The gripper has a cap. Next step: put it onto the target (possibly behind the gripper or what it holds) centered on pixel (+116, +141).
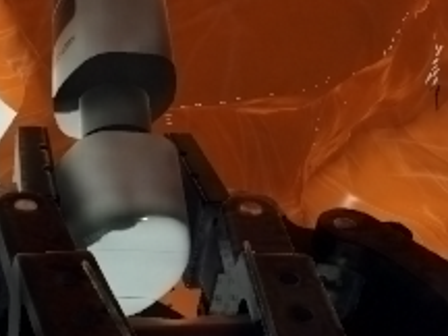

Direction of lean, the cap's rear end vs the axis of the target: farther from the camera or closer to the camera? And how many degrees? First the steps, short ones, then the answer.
If it were straight, the cap would be seen about 68° from end-on
It's seen about 55° from end-on
Its rear end leans 68 - 55 = 13° closer to the camera, so its leading end points farther from the camera
So: closer, 13°
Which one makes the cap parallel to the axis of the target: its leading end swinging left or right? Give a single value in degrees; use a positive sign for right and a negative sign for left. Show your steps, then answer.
Leading end at (109, 195)
20 mm back along its center line: (115, 271)
If it were straight, that would be at (113, 279)
The difference has a component of 3.5 px right
At about 4.64 px/mm, that's 3.5 / 4.64 = 0.8 mm
Its rear end leans asin(0.8 / 20) = 2° that way, so its leading end points left
So: 2
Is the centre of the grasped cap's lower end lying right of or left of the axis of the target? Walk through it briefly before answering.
Leading end at (109, 195), target at (116, 141)
Gap along the axis ≈ 17.4 mm
Pushed straight on, it lands at (105, 127)
Its miss has a component of 10.8 px left
Scale that way ≈ 4.07 px/mm
Offset = 10.8 / 4.07 = 2.7 mm
So: left
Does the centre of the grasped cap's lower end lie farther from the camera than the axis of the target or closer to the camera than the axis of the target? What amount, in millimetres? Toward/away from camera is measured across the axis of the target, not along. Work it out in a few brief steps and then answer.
Leading end at (109, 195), target at (116, 141)
Gap along the axis ≈ 17.4 mm
Pushed straight on, it lands at (105, 127)
Its miss has a component of 14.6 px closer to the camera
Scale that way ≈ 1.81 px/mm
Offset = 14.6 / 1.81 = 8.1 mm
So: closer, 8.1 mm
